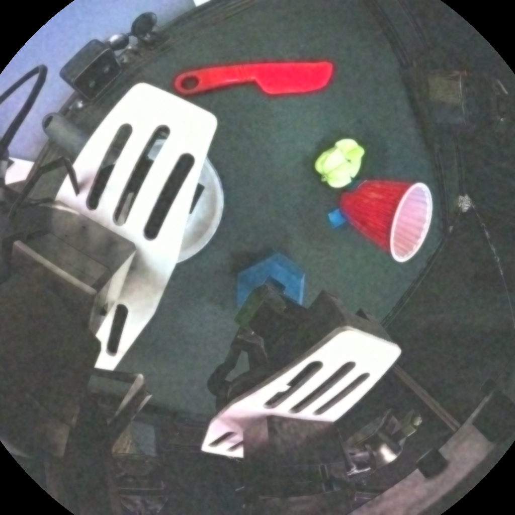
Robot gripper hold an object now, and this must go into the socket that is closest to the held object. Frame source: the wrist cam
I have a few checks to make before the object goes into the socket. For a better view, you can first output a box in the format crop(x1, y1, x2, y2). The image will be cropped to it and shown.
crop(210, 250, 310, 350)
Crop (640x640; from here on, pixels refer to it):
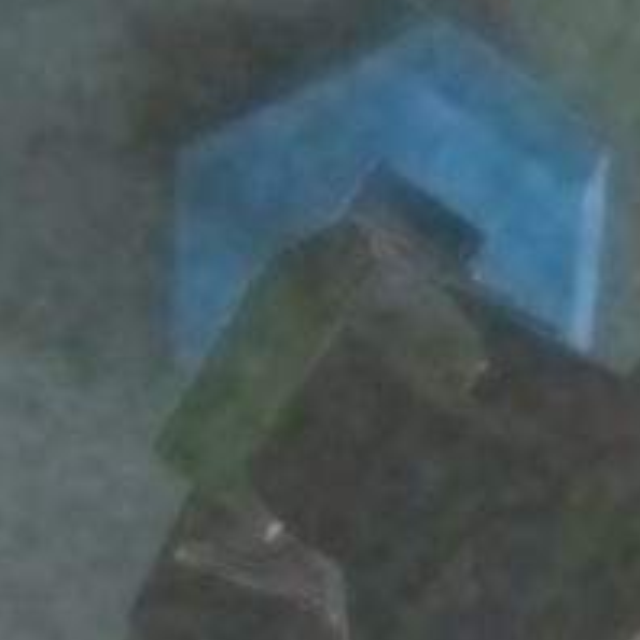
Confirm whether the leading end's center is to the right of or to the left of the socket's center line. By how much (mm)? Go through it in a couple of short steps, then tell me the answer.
Leading end at (366, 327), socket at (365, 288)
Gap along the axis ≈ 14.8 mm
Pushed straight in, it lands at (390, 298)
Its miss has a component of 25.2 px to the right
Scale that way ≈ 5.84 px/mm
Offset = 25.2 / 5.84 = 4.3 mm
So: 4.3 mm right
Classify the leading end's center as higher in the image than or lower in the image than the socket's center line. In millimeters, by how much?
1.4 mm lower
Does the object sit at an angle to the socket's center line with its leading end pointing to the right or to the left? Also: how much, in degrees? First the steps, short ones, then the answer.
Leading end at (366, 327)
30 mm back along its center line: (283, 388)
If it were straight, that would be at (308, 398)
The difference has a component of 26.1 px to the left
At about 6.99 px/mm, that's 26.1 / 6.99 = 3.7 mm
Its rear end leans asin(3.7 / 30) = 7° that way, so its leading end points to the right
So: 7° right
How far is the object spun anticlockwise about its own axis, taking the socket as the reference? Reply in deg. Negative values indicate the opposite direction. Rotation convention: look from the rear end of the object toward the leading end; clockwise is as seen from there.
3
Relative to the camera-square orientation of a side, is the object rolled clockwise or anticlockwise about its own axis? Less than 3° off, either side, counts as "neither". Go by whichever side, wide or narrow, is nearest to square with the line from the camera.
Anticlockwise
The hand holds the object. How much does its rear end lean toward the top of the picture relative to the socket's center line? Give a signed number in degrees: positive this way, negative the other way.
2
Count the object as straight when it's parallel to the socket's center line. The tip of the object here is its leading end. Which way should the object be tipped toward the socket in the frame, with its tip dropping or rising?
rising
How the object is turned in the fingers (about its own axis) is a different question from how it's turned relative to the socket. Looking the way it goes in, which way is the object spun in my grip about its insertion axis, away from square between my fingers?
Counterclockwise
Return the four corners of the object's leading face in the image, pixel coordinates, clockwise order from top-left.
(368, 191), (485, 275), (364, 454), (257, 373)
